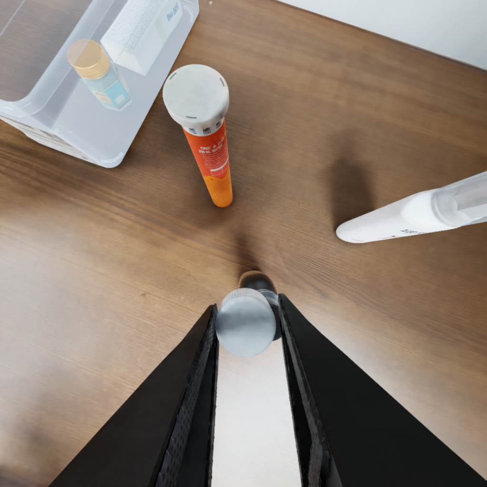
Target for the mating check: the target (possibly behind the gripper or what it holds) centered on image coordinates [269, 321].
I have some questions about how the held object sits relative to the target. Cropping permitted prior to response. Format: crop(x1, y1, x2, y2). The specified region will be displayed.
crop(140, 230, 310, 400)
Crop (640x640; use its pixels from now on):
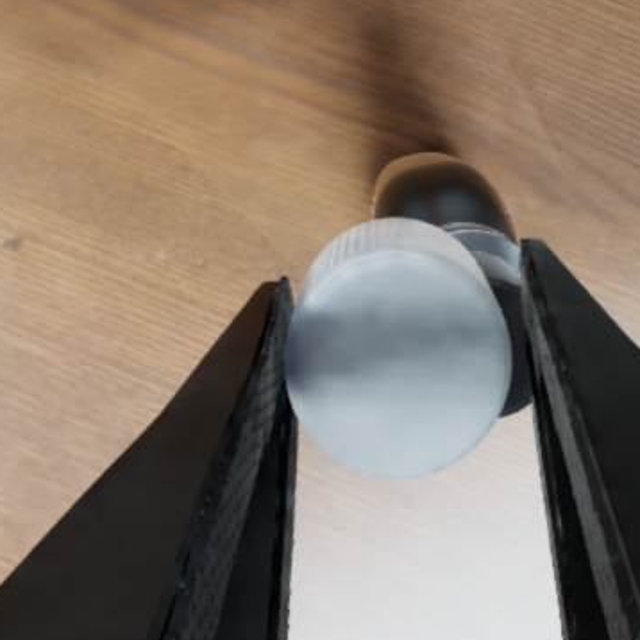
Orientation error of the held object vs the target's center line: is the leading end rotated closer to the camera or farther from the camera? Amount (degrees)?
closer, 4°
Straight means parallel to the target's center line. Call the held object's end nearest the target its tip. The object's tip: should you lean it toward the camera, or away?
away
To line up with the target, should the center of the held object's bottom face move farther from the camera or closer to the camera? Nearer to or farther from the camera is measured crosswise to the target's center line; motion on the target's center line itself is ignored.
farther
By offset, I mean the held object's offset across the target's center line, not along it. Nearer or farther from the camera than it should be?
nearer
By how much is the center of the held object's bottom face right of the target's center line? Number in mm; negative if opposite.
-12
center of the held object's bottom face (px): [394, 316]
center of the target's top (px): [487, 344]
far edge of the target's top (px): [511, 415]
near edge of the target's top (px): [464, 275]
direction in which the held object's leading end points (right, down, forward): [-0.02, 0.04, 1.00]
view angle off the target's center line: 21°
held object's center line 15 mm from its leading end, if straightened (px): [398, 351]
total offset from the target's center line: 16 mm
